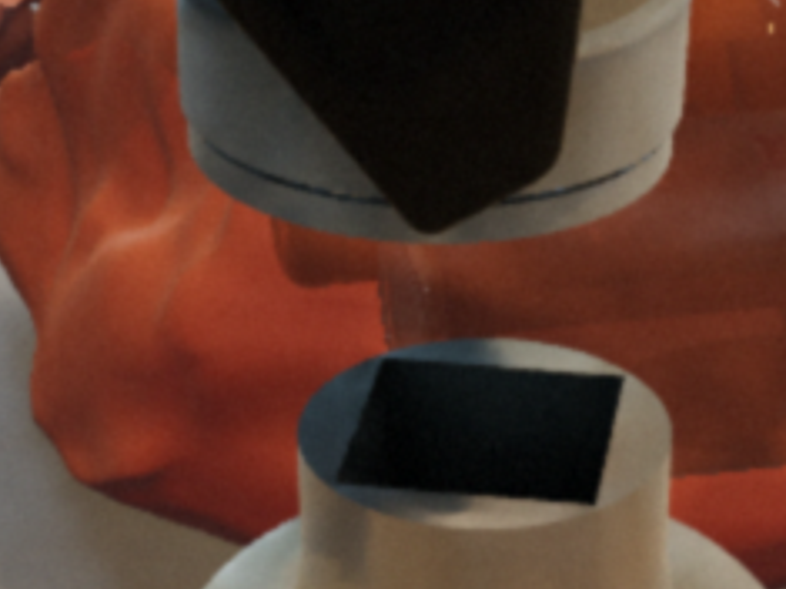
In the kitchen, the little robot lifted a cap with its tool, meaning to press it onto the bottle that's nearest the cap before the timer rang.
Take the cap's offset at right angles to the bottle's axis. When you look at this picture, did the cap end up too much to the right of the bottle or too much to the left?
left
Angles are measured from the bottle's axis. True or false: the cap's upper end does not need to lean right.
true
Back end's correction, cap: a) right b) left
b
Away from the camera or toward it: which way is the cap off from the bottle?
away
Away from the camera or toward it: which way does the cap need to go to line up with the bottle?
toward
